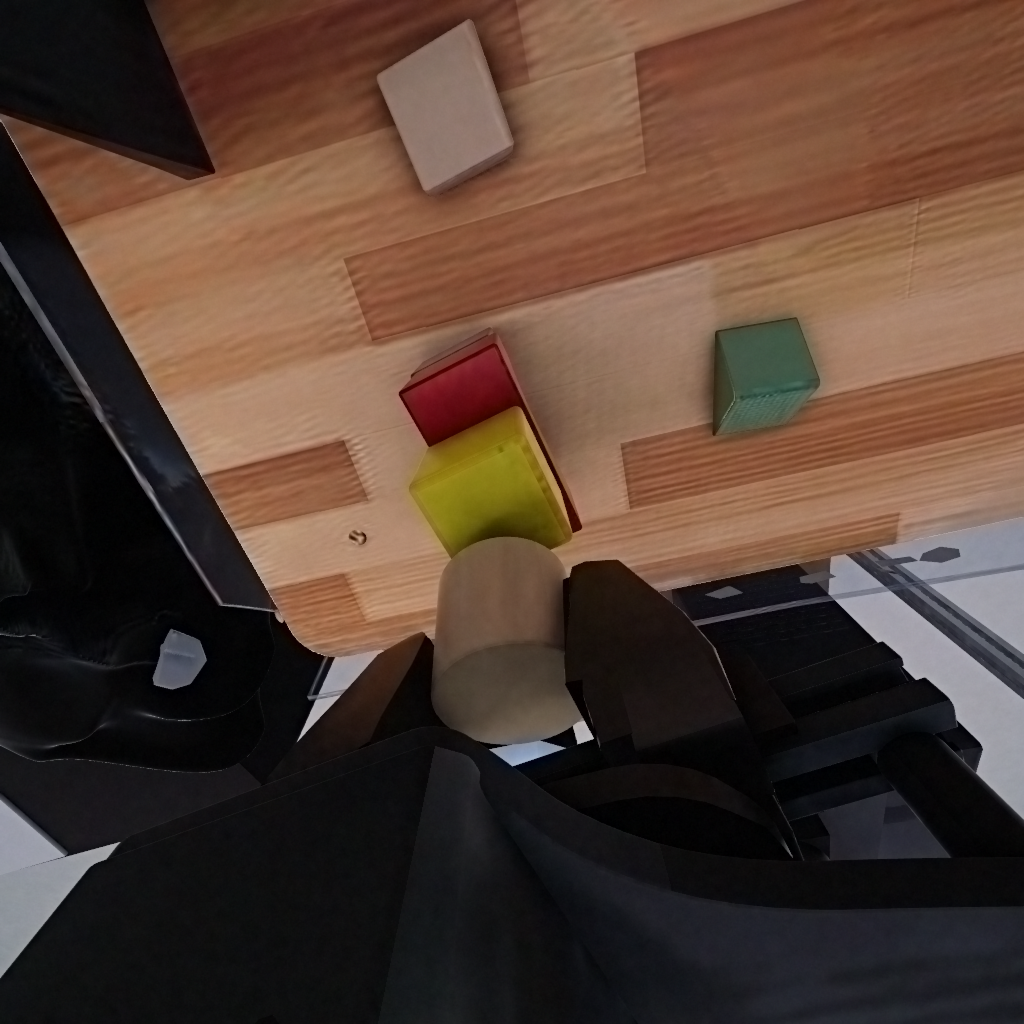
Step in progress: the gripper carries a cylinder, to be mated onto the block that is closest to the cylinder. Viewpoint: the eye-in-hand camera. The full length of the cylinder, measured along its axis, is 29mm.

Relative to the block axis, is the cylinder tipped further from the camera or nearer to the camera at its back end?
Further
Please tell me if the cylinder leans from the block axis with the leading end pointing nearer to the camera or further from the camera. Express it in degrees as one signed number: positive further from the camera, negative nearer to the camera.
-6.1
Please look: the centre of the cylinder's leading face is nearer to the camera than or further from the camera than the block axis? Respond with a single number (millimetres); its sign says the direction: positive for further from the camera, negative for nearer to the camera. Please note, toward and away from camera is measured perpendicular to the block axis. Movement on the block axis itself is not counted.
14
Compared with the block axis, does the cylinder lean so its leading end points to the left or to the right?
Left
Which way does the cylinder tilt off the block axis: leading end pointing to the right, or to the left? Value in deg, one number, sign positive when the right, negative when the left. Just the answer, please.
-4.3
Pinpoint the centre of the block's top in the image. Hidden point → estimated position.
[492, 517]
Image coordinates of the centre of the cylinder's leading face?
[503, 588]
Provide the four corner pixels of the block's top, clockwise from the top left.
[404, 490], [520, 434], [574, 541], [467, 587]
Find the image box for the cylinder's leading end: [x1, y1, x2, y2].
[438, 535, 567, 633]
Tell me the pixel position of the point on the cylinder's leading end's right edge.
[567, 586]
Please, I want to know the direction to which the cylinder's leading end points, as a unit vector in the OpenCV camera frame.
[-0.08, -0.54, 0.84]
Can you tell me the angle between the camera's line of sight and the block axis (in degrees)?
26.9 degrees
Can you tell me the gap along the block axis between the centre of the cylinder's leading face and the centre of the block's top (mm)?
8 mm
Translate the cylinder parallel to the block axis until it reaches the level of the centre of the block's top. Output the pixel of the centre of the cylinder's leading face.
[503, 568]
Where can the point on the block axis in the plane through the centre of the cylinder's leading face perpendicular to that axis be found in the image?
[491, 534]
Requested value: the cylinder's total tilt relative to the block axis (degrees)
7.4 degrees
